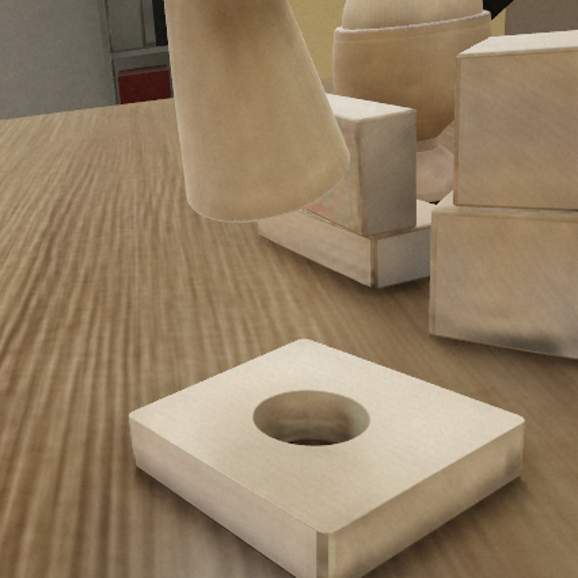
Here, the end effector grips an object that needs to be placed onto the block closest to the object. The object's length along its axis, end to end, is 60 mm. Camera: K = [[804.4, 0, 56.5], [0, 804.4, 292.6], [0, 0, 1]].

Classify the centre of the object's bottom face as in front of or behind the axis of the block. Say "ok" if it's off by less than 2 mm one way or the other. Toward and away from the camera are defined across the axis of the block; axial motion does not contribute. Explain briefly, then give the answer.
Bottom at (266, 176), block at (312, 416)
Gap along the axis ≈ 39.7 mm
Pushed straight on, it lands at (277, 407)
Its miss has a component of 8.7 px away from the viewer
Scale that way ≈ 3.0 px/mm
Offset = 8.7 / 3.0 = 2.9 mm
So: Behind

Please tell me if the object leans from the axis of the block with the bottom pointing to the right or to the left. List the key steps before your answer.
Bottom at (266, 176)
20 mm back along its center line: (235, 54)
If it were straight, that would be at (259, 40)
The difference has a component of 23.3 px to the left
At about 7.33 px/mm, that's 23.3 / 7.33 = 3.2 mm
Its top leans asin(3.2 / 20) = 9° that way, so its bottom points to the right
So: Right

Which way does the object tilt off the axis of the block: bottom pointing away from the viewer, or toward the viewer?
Away

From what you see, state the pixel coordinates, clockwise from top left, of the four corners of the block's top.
(124, 414), (303, 336), (530, 418), (327, 539)

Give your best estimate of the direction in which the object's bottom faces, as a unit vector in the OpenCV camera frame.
[0.35, 0.77, 0.53]

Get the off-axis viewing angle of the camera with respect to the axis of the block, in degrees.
60
